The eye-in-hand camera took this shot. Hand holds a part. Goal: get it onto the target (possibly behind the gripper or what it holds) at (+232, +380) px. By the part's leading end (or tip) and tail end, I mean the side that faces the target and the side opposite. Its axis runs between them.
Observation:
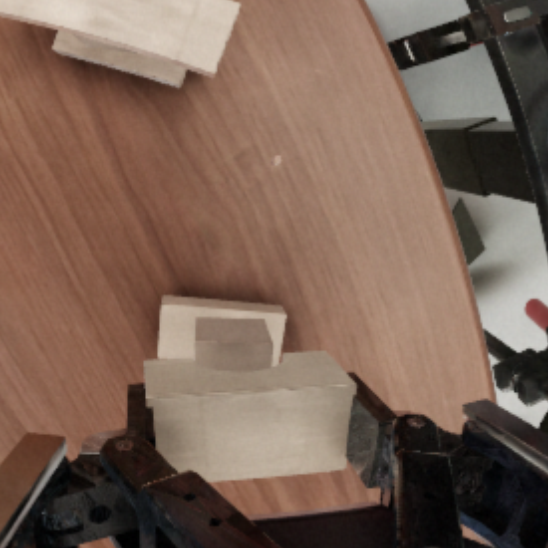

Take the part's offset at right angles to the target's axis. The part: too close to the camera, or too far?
Too close

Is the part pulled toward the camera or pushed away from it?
pulled

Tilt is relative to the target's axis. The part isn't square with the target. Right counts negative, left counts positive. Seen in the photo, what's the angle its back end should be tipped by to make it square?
7°

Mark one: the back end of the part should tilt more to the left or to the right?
left

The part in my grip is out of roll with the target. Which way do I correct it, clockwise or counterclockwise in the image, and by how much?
Clockwise, by 2°.
